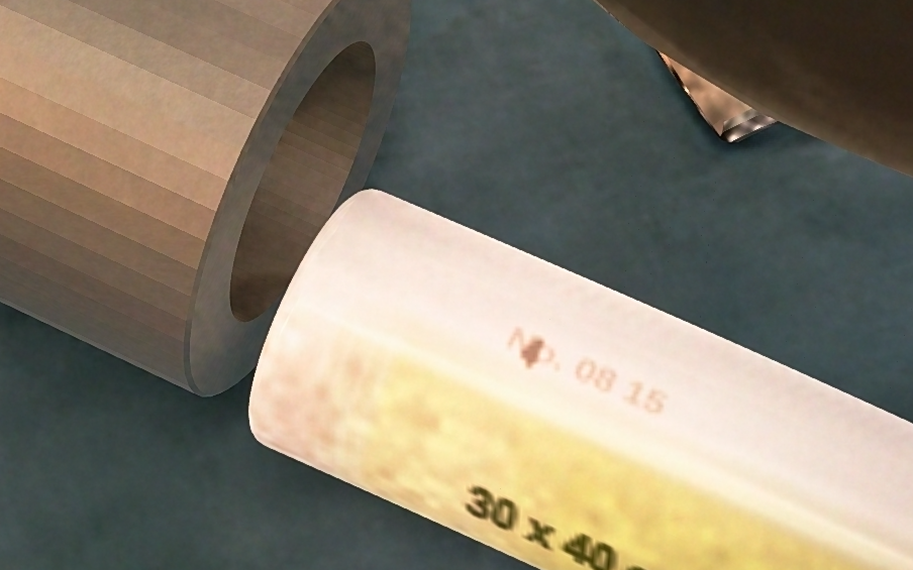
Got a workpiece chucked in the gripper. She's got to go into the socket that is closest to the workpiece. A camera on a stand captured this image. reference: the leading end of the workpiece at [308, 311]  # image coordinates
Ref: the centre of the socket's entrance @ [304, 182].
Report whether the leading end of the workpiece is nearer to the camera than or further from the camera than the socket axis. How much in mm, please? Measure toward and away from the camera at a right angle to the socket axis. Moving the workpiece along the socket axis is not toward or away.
nearer, 8.4 mm
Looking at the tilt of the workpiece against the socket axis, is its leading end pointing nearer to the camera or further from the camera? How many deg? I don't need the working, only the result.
nearer, 1.0°
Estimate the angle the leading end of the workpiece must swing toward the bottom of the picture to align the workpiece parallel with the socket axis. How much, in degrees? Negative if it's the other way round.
-0.3
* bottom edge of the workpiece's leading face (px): [251, 437]
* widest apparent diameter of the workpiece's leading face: 276 px
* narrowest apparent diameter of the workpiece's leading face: 62 px
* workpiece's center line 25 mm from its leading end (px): [471, 385]
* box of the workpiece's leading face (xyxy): [242, 185, 370, 437]
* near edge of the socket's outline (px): [267, 162]
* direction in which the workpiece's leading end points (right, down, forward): [-0.89, -0.40, 0.20]
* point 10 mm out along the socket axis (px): [367, 210]
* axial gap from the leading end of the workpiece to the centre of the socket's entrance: 10.4 mm
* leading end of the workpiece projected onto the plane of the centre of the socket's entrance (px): [242, 280]
